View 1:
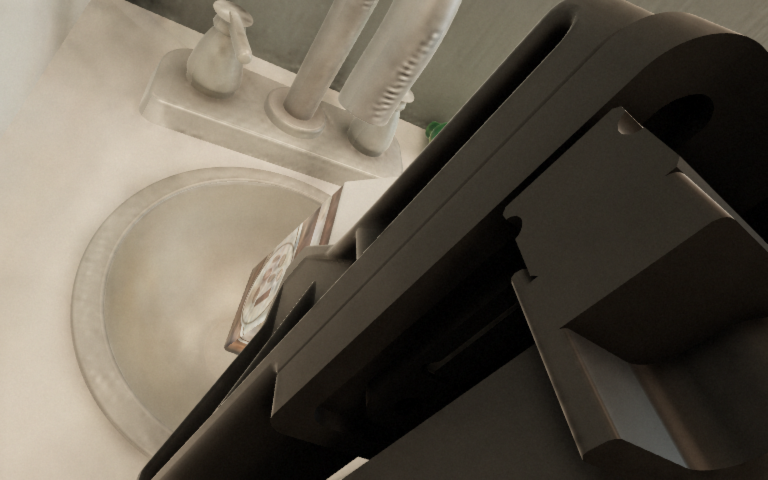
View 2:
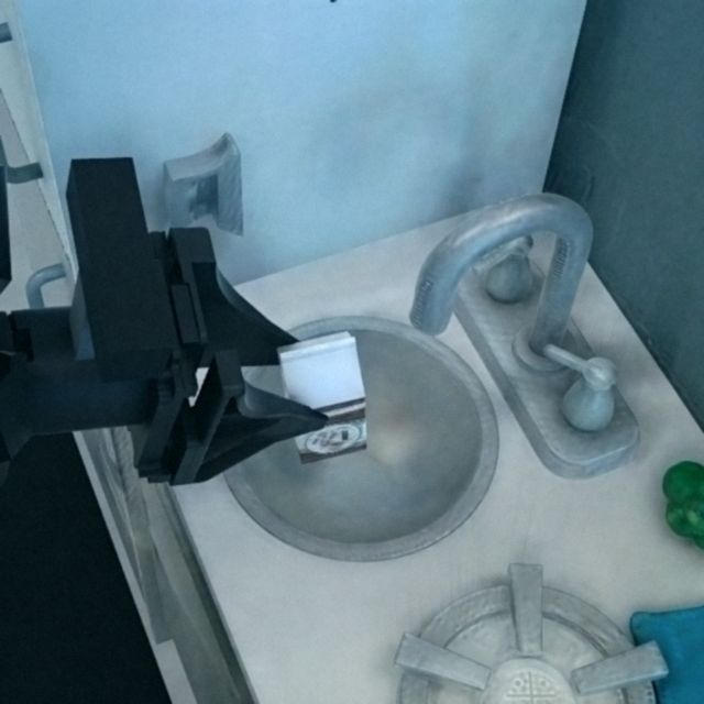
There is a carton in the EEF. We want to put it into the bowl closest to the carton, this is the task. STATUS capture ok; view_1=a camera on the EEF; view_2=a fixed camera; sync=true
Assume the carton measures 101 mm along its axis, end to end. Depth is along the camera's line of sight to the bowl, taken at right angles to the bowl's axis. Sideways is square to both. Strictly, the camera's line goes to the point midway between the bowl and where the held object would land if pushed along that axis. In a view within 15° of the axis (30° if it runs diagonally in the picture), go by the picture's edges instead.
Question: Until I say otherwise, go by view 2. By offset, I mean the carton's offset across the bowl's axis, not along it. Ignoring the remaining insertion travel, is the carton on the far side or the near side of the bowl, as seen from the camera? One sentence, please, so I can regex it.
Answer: It is on the near side.
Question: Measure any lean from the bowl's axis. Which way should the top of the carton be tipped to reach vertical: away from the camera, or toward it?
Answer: away
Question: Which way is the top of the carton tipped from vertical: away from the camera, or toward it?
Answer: toward
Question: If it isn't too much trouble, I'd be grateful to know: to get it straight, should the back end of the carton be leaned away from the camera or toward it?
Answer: Away
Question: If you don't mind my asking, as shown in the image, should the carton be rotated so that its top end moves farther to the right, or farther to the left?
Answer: Its top end should move 3.3° farther to the right.
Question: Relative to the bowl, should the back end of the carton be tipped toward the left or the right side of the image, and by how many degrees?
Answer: Toward the right side, 3.3 degrees
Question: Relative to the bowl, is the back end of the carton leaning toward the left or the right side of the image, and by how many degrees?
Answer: Toward the left side, 3.3 degrees
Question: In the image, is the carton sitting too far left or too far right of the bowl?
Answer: Left
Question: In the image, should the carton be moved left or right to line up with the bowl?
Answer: Right
